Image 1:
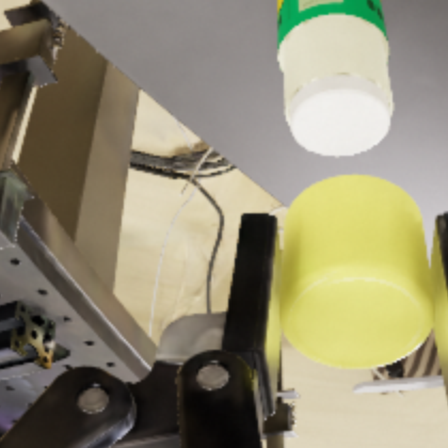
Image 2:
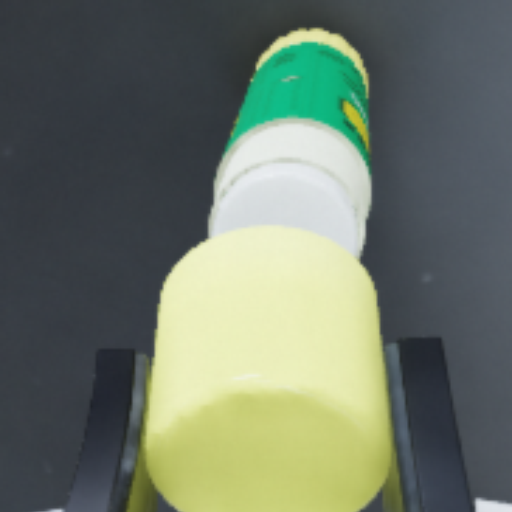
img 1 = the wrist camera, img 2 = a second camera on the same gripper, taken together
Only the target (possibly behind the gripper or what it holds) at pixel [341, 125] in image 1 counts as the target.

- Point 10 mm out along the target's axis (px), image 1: (344,157)
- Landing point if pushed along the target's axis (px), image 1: (342,129)
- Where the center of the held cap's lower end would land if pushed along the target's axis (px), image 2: (280,236)
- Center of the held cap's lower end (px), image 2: (267,312)
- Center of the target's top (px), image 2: (283,245)
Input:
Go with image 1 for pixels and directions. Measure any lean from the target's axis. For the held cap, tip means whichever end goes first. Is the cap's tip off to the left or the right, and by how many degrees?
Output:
The right, 3°
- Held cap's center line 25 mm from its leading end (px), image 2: (266,444)
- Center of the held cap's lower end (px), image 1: (353,229)
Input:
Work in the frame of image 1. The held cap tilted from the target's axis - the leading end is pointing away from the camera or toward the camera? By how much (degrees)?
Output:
Away, 16 degrees
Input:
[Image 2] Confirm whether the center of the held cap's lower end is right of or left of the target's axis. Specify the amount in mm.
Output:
Left, 1 mm
